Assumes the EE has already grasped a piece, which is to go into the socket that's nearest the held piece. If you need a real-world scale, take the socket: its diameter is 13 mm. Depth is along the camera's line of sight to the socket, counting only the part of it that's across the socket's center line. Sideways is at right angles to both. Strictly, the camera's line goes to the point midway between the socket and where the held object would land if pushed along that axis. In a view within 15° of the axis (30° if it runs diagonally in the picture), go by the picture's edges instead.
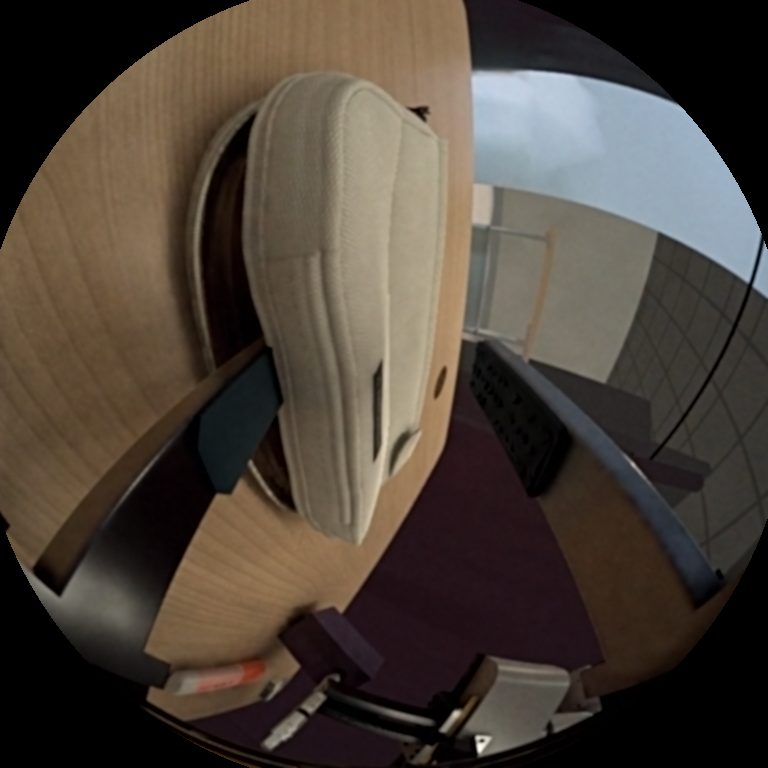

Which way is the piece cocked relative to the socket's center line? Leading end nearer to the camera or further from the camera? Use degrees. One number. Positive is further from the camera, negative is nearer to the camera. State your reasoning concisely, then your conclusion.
Leading end at (337, 674)
50 mm back along its center line: (322, 692)
If it were straight, that would be at (316, 693)
The difference has a component of 4.5 px nearer to the camera
At about 0.99 px/mm, that's 4.5 / 0.99 = 4.5 mm
Its back end leans asin(4.5 / 50) = 5° that way, so its leading end points further from the camera
So: 5

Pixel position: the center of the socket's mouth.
(338, 674)

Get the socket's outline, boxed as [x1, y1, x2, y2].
[331, 668, 345, 679]

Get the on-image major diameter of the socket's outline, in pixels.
14 px

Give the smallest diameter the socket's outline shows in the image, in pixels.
11 px

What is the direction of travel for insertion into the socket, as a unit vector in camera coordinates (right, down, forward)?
[0.17, 0.59, 0.79]

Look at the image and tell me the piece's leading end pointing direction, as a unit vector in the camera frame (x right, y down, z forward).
[0.08, 0.64, 0.77]

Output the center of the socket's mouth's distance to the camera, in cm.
29.9 cm

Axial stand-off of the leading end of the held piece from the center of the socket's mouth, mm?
1.9 mm

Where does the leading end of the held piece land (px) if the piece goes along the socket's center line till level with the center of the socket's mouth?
(338, 673)
